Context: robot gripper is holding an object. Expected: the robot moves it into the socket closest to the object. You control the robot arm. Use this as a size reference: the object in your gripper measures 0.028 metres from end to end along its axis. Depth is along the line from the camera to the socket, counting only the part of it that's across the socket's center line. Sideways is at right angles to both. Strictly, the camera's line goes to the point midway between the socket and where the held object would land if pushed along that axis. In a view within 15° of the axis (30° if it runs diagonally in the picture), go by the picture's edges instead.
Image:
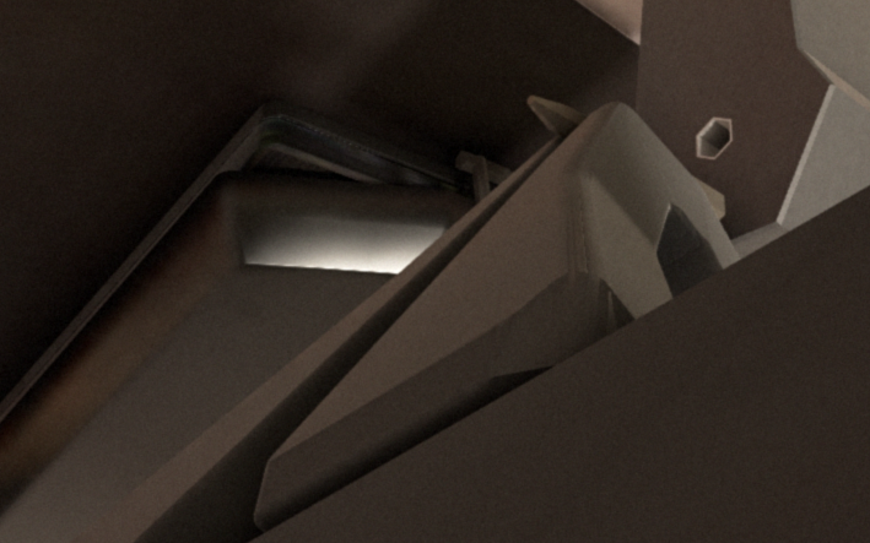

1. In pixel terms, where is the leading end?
(710, 210)
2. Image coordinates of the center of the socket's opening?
(713, 138)
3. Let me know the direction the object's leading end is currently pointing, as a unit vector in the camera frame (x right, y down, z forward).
[0.60, 0.42, 0.68]
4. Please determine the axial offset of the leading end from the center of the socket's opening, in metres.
0.003 m
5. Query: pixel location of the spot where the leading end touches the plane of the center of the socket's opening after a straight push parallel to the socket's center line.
(727, 221)
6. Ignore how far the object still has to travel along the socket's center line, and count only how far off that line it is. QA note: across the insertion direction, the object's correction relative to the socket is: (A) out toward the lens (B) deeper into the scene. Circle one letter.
B
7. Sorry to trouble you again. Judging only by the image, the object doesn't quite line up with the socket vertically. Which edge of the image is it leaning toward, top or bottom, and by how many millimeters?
Bottom, 7 mm
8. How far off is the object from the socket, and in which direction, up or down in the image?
7 mm down
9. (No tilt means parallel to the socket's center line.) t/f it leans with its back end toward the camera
true
